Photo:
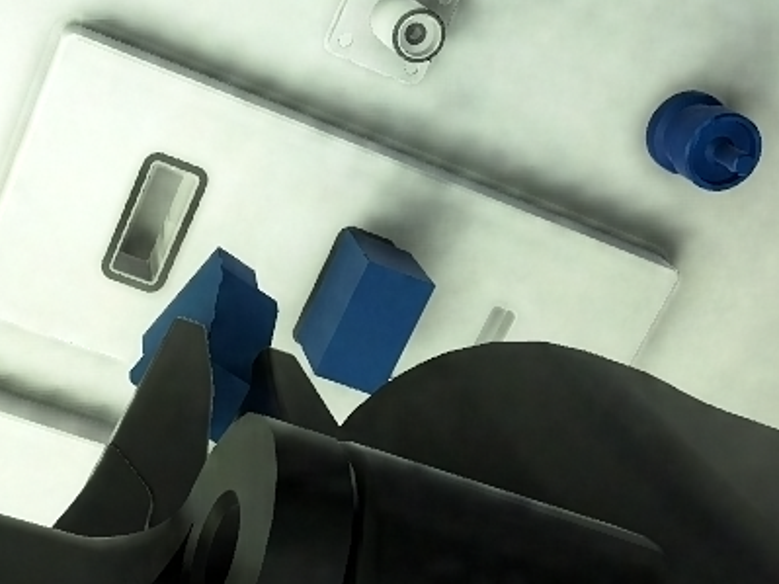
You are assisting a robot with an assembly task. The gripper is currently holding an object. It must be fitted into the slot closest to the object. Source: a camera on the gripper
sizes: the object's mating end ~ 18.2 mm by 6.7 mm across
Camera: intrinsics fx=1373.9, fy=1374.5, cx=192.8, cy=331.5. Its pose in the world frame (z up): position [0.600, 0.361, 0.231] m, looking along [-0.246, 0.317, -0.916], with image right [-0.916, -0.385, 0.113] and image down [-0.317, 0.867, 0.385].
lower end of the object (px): (197, 304)
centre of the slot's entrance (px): (154, 223)
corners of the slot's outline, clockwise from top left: (155, 162), (198, 178), (153, 283), (111, 268)
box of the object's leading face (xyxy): [141, 245, 255, 359]
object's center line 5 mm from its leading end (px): (200, 321)
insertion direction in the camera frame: [-0.11, -0.39, 0.92]
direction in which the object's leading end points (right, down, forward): [-0.06, -0.50, 0.87]
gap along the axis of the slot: 33.6 mm
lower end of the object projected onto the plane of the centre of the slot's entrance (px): (174, 230)
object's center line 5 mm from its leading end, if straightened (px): (201, 317)
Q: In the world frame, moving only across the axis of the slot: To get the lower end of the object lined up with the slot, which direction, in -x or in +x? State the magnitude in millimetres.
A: 3.6 mm +x
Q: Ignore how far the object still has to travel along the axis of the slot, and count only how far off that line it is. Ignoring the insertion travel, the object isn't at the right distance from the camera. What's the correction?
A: Bring it closer to the camera.
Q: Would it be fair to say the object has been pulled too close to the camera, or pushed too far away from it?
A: pushed
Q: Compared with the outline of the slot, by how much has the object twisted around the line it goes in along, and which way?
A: Clockwise, 14.3°.
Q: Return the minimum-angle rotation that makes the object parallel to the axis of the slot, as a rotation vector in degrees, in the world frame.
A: [8, 0, 0]
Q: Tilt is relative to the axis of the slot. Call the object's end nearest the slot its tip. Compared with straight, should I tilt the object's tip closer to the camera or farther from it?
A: Farther from the camera.
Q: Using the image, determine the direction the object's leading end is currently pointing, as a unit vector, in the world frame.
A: [0.00, -0.13, -0.99]
